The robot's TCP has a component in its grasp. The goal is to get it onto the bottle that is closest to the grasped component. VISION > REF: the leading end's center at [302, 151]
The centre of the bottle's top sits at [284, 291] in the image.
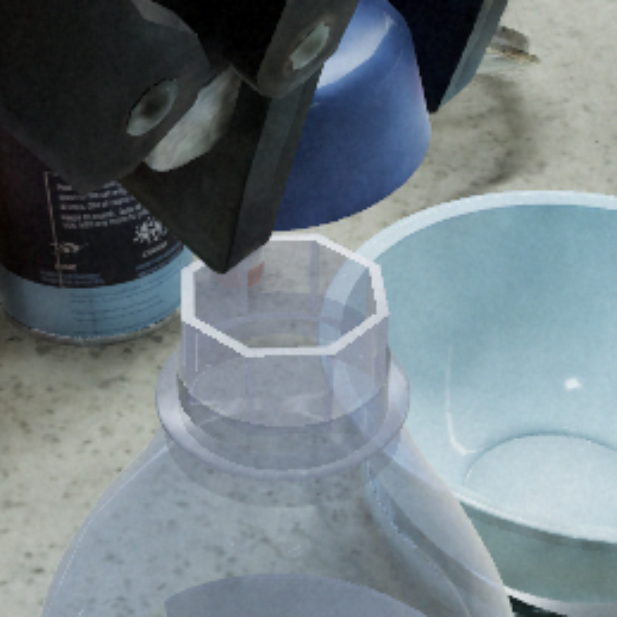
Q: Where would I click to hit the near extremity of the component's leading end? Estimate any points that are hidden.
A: [304, 231]

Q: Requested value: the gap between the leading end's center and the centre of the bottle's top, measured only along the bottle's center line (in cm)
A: 1.4 cm

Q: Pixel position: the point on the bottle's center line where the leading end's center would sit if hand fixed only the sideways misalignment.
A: [284, 198]

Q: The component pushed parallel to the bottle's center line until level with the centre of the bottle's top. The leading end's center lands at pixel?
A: [301, 242]

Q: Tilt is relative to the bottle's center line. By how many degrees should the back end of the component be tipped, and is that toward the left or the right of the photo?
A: 13°, toward the right.

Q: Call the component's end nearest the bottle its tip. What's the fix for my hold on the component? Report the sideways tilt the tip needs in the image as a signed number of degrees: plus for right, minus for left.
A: -13°

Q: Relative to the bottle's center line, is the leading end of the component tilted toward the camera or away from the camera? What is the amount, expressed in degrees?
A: Away, 4 deg

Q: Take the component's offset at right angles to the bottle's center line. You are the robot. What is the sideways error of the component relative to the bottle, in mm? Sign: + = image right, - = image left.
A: +2 mm

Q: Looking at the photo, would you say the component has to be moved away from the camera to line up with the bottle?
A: No

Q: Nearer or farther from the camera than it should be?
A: farther
